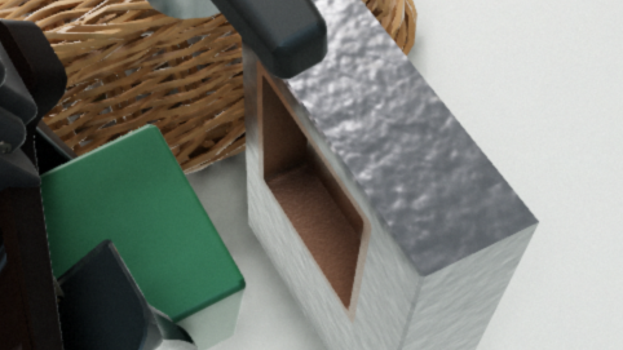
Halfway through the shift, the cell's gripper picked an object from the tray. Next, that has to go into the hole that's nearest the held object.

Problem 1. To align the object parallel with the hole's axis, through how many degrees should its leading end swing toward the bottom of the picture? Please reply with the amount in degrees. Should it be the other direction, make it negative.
1
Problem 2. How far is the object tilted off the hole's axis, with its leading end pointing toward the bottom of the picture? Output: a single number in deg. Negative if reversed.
-1
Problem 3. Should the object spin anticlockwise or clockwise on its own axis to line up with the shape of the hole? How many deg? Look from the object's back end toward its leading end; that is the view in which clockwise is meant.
Anticlockwise, 11 degrees
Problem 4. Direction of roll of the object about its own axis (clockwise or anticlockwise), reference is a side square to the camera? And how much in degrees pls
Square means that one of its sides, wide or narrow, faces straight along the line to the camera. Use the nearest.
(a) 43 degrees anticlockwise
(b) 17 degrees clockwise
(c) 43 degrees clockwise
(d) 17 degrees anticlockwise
d
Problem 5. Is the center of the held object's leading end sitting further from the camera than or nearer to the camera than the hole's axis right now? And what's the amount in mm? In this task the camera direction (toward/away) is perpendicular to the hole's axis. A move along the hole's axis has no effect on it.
Nearer, 3.9 mm
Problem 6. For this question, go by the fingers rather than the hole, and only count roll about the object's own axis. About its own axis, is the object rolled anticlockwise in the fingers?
No
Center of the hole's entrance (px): (307, 197)
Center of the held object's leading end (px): (198, 233)
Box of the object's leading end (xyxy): [154, 118, 249, 335]
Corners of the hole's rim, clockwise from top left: (262, 72), (364, 221), (348, 312), (263, 179)
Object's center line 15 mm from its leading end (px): (148, 258)
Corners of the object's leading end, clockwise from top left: (154, 118), (249, 284), (237, 335), (158, 194)
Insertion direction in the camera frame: [0.90, -0.41, 0.12]
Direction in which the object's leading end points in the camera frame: [0.89, -0.44, 0.13]
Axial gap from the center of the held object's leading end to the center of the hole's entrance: 32.7 mm
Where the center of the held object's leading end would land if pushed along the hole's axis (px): (305, 184)
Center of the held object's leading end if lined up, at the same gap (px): (201, 246)
